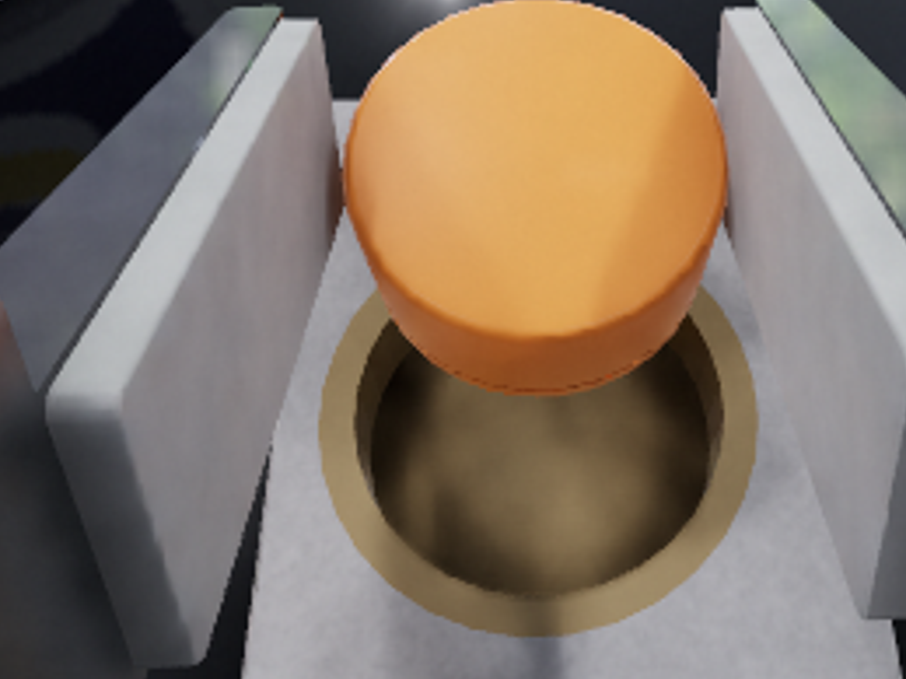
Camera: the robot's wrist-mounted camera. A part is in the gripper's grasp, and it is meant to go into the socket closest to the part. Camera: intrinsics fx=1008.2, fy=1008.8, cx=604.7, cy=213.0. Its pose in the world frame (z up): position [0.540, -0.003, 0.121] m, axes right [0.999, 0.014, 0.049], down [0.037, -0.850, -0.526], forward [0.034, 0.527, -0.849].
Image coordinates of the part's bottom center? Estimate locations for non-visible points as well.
(540, 234)

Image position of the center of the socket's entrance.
(541, 403)

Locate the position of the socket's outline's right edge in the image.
(723, 399)

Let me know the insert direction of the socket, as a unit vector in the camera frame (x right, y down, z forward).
[-0.05, 0.53, 0.85]

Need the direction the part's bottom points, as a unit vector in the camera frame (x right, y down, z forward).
[-0.05, 0.40, 0.92]

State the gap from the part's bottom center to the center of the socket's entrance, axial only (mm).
12.3 mm

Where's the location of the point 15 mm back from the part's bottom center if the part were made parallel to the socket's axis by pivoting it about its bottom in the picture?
(539, 145)

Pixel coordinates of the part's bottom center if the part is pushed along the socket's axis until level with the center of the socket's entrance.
(541, 292)

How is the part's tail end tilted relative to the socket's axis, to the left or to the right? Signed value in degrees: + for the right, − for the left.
0

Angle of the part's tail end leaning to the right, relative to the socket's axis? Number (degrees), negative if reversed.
0

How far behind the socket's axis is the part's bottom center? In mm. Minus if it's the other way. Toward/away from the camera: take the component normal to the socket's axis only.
+12.7

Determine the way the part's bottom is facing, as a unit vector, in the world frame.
[0.00, 0.14, -0.99]

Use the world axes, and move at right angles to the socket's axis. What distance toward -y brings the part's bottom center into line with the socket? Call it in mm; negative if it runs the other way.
+12.7

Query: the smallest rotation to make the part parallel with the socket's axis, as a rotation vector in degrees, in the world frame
[-8, 0, 0]

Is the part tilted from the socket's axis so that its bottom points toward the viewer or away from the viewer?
Away

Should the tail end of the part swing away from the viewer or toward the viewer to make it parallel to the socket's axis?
Away
